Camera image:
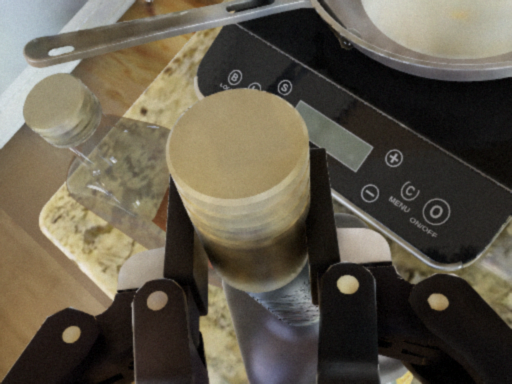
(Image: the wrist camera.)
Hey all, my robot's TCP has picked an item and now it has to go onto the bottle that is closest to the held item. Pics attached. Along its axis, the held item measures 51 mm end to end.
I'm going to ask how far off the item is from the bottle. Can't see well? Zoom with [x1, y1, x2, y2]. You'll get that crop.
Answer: [100, 80, 360, 340]
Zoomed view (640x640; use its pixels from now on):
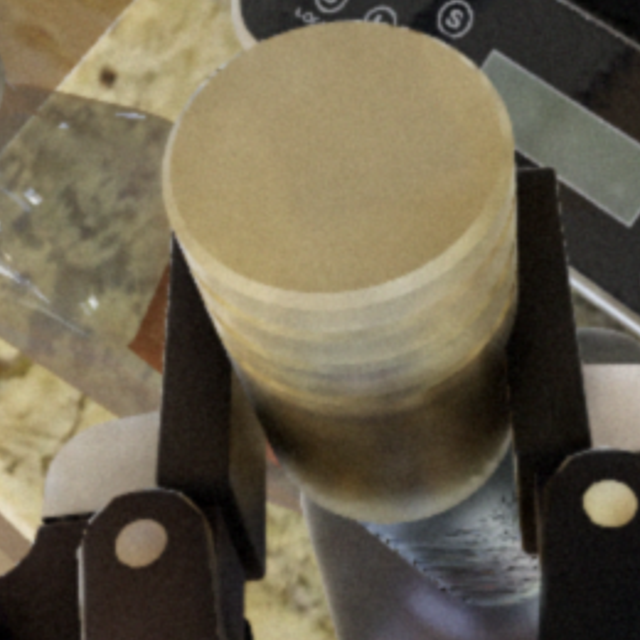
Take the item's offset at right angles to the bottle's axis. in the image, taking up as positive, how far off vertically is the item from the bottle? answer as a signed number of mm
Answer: -2.1 mm
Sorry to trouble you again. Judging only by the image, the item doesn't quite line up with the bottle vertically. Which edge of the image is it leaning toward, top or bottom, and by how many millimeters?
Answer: Bottom, 2.1 mm
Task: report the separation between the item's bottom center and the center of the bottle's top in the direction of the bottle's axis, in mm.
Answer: 16.9
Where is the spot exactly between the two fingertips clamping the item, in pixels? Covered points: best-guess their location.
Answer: (374, 243)
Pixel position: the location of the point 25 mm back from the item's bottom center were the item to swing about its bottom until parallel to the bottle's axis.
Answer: (331, 332)
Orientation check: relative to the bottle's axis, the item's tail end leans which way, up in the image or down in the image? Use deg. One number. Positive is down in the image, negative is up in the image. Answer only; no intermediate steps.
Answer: -8
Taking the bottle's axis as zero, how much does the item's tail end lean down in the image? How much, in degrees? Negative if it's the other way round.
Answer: -8
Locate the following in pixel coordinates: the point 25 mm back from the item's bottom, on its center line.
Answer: (367, 299)
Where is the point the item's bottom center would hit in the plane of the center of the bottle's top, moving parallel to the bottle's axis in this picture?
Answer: (423, 442)
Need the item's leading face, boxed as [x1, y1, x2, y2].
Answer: [266, 295, 517, 524]
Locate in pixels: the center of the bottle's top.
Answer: (417, 427)
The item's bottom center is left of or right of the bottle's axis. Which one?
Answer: right
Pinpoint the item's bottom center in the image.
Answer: (391, 404)
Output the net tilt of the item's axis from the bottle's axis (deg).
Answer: 12
